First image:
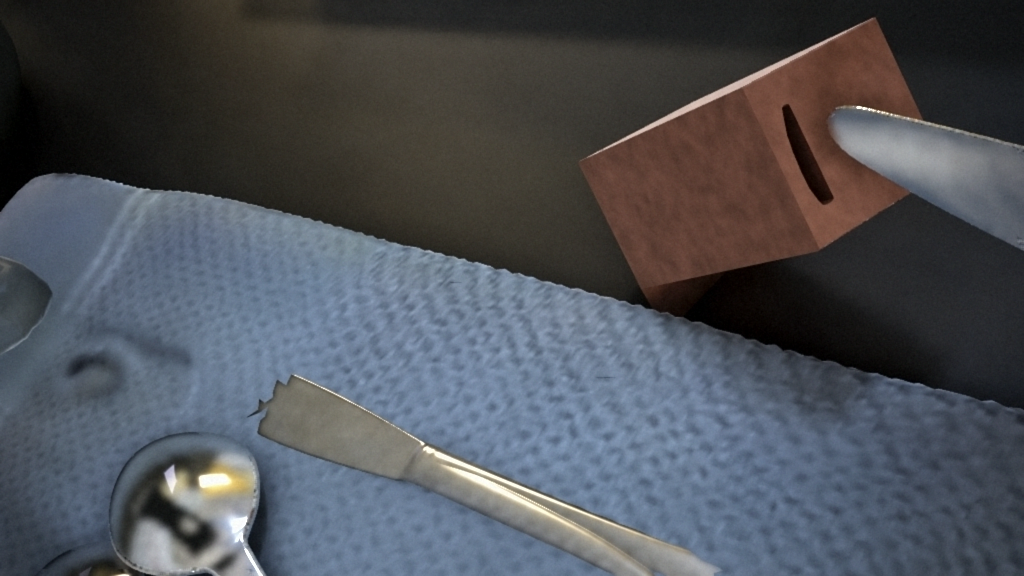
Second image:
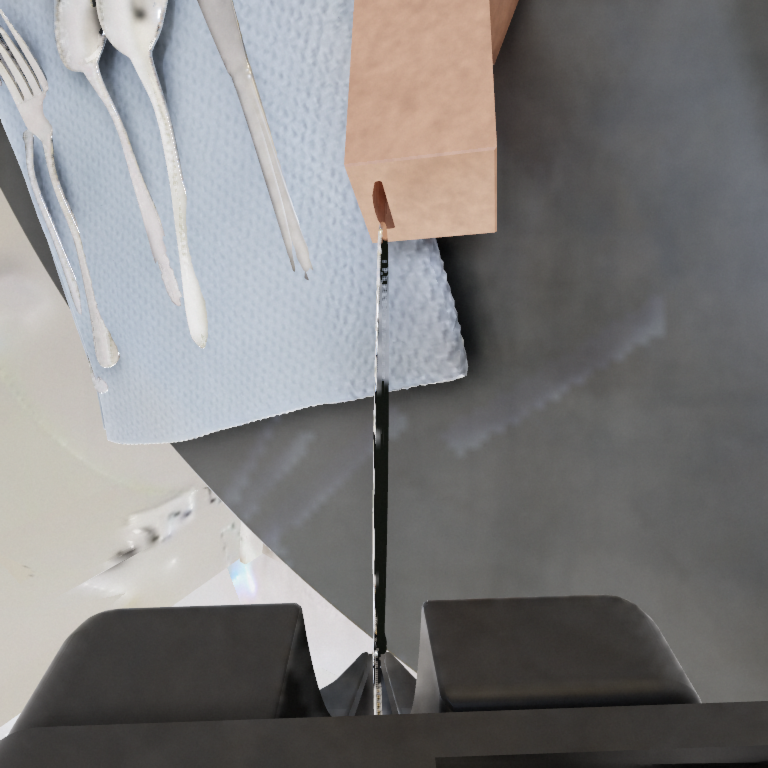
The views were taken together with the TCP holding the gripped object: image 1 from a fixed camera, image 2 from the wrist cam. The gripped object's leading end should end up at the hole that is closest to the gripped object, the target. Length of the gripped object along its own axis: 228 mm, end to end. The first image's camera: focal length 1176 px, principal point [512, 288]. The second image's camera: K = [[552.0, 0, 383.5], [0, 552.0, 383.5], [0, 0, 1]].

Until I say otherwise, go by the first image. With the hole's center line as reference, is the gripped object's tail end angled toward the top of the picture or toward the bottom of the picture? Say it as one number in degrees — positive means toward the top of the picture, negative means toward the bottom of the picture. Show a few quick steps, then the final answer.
Leading end at [827, 121]
30 mm back along its center line: [972, 182]
If it were straight, that would be at [963, 70]
The difference has a component of 108.8 px toward the bottom of the picture
At about 6.98 px/mm, that's 108.8 / 6.98 = 15.6 mm
Its tail end leans asin(15.6 / 30) = 31° that way, so its leading end points toward the top of the picture
=> -31
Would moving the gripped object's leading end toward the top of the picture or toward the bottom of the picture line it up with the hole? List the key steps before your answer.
Leading end at [827, 121], hole at [803, 155]
Gap along the axis ≈ 7.5 mm
Pushed straight in, it lands at [799, 131]
Its miss has a component of 24.7 px toward the top of the picture
Scale that way ≈ 5.88 px/mm
Offset = 24.7 / 5.88 = 4.2 mm
=> Down
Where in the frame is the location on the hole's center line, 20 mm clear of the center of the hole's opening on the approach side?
[884, 128]
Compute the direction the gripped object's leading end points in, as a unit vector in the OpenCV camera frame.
[-0.49, -0.40, 0.77]
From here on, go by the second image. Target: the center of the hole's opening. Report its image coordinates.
[381, 206]
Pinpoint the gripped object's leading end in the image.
[382, 221]
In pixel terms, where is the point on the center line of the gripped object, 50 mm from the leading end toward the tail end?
[379, 425]
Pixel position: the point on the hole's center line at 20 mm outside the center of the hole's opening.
[378, 277]
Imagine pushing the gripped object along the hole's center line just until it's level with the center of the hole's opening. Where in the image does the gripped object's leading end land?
[383, 195]
